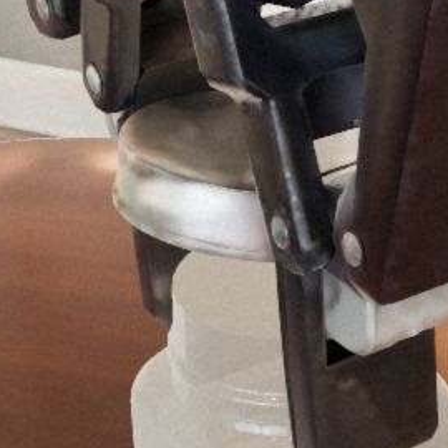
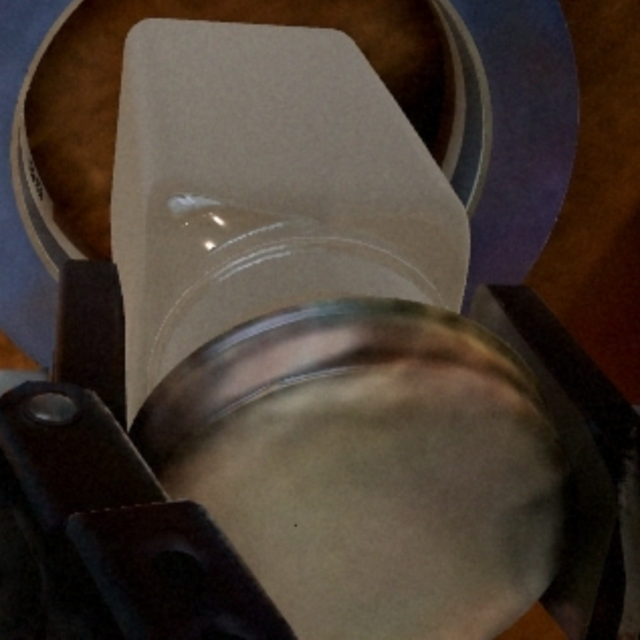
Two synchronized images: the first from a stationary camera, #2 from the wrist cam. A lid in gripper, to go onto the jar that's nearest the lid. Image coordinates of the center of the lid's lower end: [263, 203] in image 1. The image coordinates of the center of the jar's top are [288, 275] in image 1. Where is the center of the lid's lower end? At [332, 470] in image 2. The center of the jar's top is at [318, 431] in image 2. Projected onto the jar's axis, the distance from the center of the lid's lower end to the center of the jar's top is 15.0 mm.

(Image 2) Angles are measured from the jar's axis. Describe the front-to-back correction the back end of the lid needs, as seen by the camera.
Leaning toward the camera
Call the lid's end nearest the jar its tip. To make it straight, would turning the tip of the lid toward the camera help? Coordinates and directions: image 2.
No
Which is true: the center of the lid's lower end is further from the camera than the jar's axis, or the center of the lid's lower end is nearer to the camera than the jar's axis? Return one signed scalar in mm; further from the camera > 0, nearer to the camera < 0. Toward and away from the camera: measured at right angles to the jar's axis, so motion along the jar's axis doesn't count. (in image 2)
-5
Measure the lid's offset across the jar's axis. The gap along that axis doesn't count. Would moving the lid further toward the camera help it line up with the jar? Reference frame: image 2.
No
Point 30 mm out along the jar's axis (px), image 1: [281, 102]
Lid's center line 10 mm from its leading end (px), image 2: [351, 539]
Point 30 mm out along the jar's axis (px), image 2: [368, 599]
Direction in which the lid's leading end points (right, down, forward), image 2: [0.00, -0.54, 0.84]
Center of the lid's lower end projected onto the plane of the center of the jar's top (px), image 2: [310, 396]
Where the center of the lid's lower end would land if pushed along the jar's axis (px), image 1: [267, 288]
